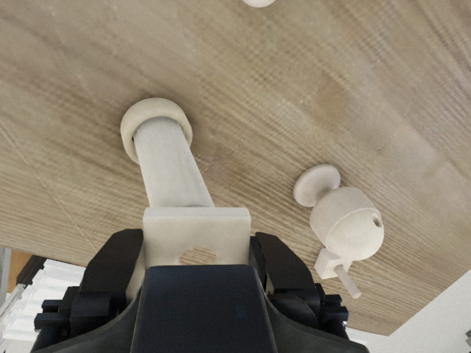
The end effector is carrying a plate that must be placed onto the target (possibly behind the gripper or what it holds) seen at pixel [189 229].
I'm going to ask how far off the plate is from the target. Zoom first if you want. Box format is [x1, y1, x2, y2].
[150, 180, 300, 330]
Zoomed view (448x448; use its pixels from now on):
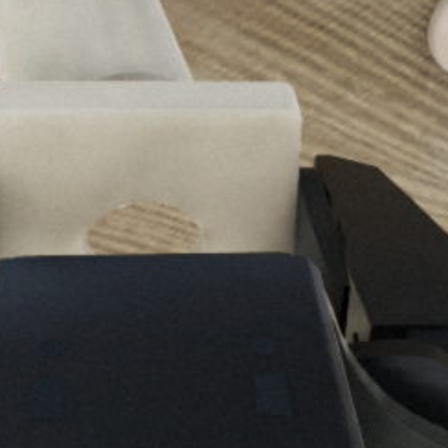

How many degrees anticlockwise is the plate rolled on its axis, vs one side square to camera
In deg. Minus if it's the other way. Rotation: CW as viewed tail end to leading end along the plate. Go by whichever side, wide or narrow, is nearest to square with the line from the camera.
-2

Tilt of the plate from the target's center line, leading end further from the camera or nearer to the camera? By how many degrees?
19° further

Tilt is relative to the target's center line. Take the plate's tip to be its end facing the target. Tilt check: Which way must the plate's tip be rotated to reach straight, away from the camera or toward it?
The tip must be rotated 19° toward the camera.

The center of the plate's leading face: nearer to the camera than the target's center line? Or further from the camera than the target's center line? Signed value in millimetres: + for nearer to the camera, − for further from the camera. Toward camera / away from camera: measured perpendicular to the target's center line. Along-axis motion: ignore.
-2.2

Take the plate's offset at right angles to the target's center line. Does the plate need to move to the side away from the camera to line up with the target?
No

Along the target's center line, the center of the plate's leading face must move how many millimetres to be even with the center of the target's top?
12.7 mm

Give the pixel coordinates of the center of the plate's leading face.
(140, 217)

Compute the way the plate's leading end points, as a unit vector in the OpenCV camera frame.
[-0.10, -0.37, 0.92]

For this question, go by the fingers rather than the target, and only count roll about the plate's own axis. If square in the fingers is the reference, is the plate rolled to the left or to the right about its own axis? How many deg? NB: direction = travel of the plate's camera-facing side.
1° left

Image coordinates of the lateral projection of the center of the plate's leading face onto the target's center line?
(139, 207)

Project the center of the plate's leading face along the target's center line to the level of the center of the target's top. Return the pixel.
(118, 157)

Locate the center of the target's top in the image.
(117, 147)

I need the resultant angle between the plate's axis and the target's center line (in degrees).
21
